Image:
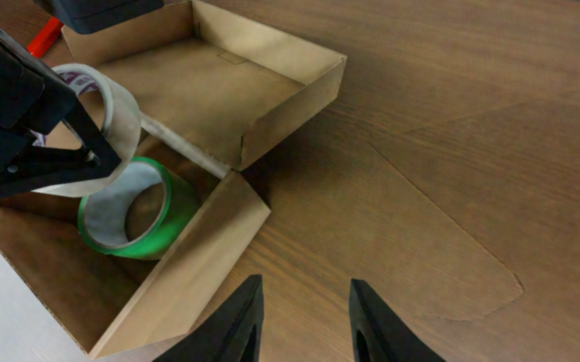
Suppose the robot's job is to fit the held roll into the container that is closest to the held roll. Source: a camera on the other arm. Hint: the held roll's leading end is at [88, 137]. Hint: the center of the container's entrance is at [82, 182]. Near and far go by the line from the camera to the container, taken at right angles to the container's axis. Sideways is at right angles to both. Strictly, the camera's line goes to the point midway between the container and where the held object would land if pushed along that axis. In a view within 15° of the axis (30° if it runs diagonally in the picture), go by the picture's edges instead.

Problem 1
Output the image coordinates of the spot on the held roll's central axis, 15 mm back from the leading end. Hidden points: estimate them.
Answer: [68, 129]
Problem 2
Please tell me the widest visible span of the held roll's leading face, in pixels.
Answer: 124
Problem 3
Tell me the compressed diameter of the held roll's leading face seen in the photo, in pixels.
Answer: 92
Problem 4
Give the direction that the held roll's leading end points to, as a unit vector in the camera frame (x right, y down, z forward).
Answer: [0.20, 0.22, 0.96]
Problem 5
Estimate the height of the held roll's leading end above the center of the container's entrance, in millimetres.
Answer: 8.3
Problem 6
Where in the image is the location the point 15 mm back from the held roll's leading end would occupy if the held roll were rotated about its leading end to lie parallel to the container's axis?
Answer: [69, 126]
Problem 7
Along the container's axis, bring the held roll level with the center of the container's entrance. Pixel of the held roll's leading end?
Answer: [97, 142]
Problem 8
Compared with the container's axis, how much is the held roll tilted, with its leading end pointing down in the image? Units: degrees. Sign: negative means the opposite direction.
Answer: -10
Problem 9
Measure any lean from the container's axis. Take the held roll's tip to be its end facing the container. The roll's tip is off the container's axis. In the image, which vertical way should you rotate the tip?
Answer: Down
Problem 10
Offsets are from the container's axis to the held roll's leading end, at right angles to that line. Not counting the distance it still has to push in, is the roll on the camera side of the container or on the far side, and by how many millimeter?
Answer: On the far side, 12.6 mm.
